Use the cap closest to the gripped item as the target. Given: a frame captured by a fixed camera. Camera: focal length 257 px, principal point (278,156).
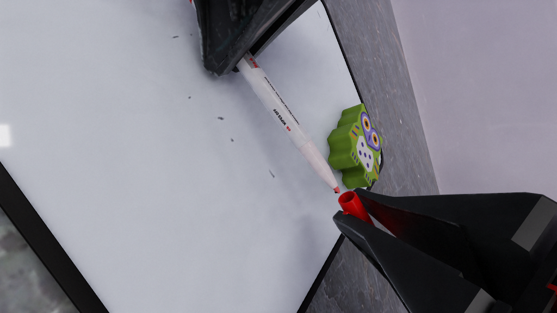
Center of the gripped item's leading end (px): (339,193)
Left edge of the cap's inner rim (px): (339,201)
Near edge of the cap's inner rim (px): (349,201)
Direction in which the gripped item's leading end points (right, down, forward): [0.59, 0.81, 0.04]
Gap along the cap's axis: 3.6 mm
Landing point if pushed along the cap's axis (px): (342,198)
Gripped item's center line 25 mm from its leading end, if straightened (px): (317,156)
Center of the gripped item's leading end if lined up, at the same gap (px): (343,192)
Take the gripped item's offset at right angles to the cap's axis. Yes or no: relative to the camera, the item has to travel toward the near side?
Yes
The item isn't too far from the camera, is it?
Yes, it is.
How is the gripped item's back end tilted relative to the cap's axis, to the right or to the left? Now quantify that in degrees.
4.6 degrees left
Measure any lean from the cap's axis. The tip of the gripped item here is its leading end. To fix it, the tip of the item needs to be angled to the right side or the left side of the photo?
It needs to be angled to the left side.
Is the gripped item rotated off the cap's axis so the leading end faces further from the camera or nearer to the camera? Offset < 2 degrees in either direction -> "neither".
Nearer
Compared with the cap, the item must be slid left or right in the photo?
Right
